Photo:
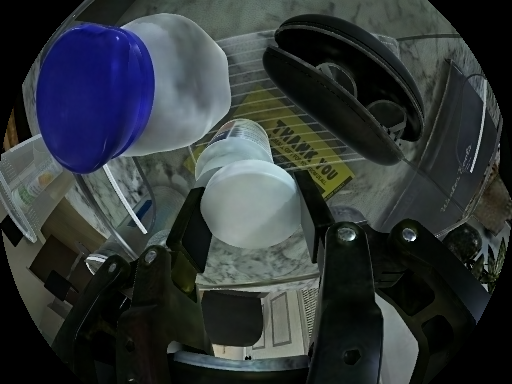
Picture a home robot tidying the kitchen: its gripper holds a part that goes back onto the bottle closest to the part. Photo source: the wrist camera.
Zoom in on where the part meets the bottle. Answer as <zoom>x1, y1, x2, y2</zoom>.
<zoom>170, 110, 370, 310</zoom>
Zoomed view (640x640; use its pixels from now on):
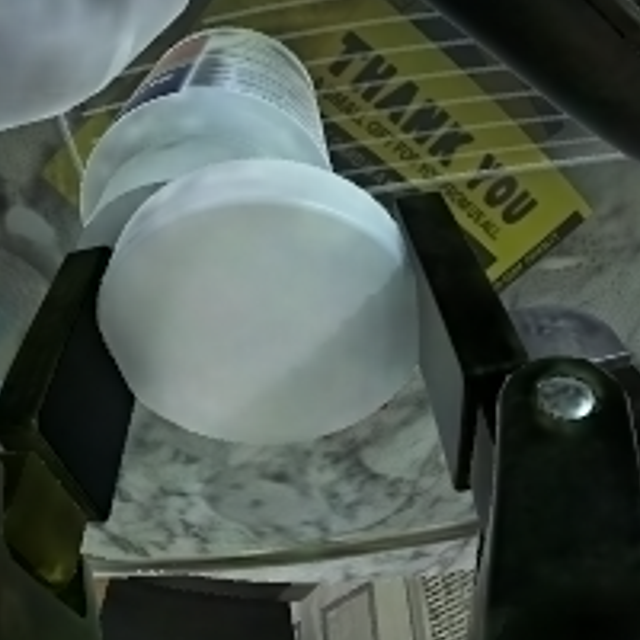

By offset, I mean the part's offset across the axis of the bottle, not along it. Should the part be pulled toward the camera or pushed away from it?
pushed

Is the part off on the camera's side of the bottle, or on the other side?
the camera's side

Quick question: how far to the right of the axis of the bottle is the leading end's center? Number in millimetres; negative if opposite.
+11.0

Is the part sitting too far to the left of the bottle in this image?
No

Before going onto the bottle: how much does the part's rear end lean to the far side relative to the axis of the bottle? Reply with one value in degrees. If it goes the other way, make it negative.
+0.5

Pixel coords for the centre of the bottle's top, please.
(192, 293)

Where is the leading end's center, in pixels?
(262, 297)

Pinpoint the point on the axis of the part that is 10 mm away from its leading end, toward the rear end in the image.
(260, 342)

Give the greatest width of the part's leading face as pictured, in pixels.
302 px

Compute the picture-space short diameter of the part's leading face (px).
240 px

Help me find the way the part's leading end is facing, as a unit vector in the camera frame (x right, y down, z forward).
[0.01, -0.58, 0.82]

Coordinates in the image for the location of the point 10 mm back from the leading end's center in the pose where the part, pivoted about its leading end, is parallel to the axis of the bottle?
(261, 342)

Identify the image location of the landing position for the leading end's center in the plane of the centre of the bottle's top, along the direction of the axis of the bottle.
(262, 280)
